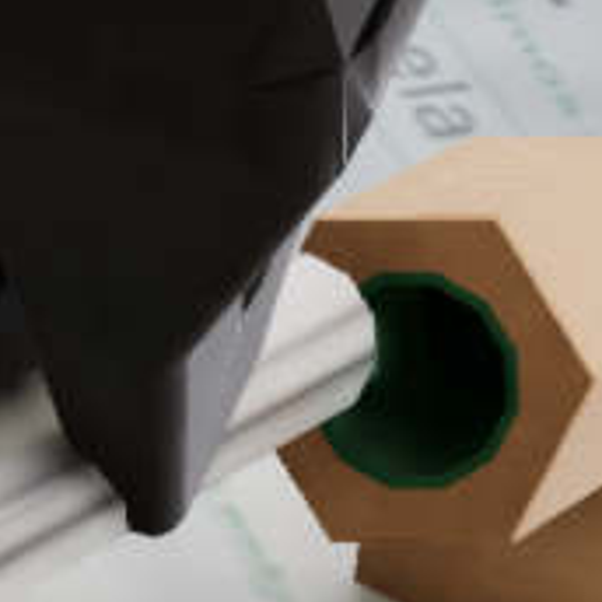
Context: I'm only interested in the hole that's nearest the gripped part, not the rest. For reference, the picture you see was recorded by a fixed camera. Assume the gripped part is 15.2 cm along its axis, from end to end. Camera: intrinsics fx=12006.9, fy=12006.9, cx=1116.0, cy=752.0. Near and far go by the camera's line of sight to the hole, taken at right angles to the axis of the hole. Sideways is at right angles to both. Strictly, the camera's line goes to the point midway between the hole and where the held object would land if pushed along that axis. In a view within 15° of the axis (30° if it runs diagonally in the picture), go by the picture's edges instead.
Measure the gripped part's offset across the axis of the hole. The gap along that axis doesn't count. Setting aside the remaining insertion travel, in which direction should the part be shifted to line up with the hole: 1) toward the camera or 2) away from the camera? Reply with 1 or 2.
1

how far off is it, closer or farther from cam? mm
farther, 2.7 mm

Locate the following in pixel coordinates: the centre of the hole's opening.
[412, 380]

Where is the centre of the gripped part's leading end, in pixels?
[290, 340]

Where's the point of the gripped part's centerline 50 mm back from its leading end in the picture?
[39, 474]

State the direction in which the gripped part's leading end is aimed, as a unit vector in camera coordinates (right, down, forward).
[0.20, -0.17, 0.96]

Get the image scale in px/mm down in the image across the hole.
17.5

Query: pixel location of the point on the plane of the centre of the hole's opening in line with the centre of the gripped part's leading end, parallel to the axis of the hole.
[326, 320]
